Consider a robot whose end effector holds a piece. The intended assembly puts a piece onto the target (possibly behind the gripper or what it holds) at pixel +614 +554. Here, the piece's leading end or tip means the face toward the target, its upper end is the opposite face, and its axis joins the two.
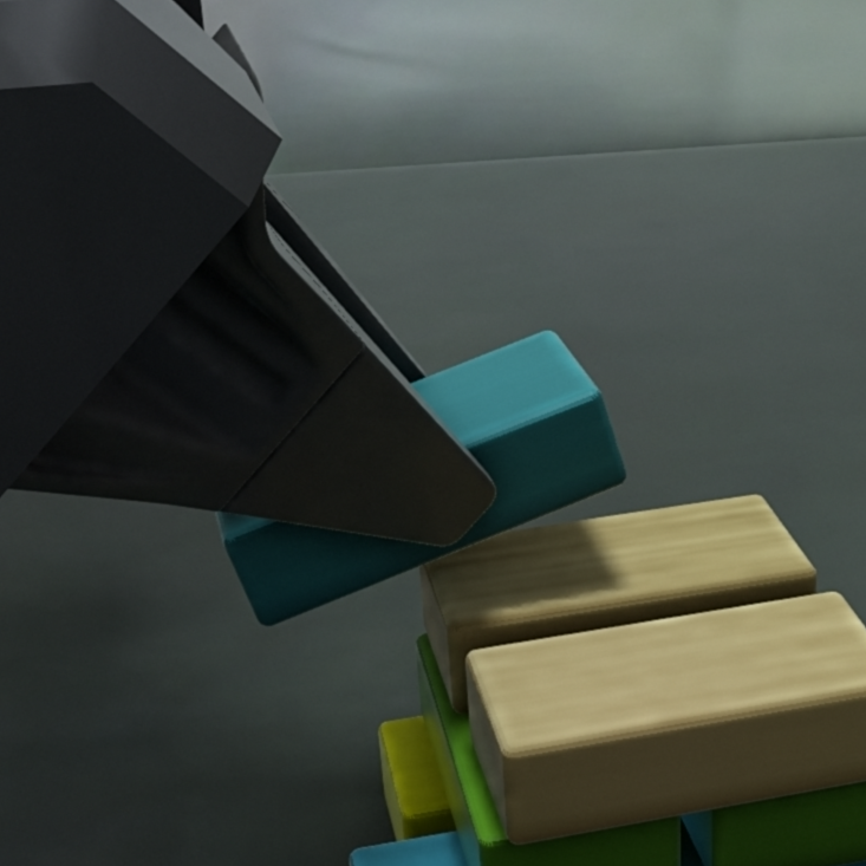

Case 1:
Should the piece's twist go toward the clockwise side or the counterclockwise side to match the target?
clockwise
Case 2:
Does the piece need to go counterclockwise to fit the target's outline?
No
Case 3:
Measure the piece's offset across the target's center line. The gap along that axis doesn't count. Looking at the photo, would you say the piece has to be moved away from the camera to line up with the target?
Yes
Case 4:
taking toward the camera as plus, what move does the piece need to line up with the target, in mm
-3.1 mm
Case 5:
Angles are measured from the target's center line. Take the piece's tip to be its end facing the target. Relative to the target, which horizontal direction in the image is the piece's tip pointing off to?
Right
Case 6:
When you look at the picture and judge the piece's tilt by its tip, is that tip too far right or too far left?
The tip is too far right.
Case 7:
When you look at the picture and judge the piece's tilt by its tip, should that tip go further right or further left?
The tip should go further left.
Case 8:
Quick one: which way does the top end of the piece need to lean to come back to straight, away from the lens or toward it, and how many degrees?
Away from the lens, 2°
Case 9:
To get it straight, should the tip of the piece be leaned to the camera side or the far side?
Lean it 2° to the camera side.
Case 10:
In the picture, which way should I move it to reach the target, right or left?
right
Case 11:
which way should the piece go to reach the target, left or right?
right
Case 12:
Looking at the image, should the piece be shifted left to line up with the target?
No
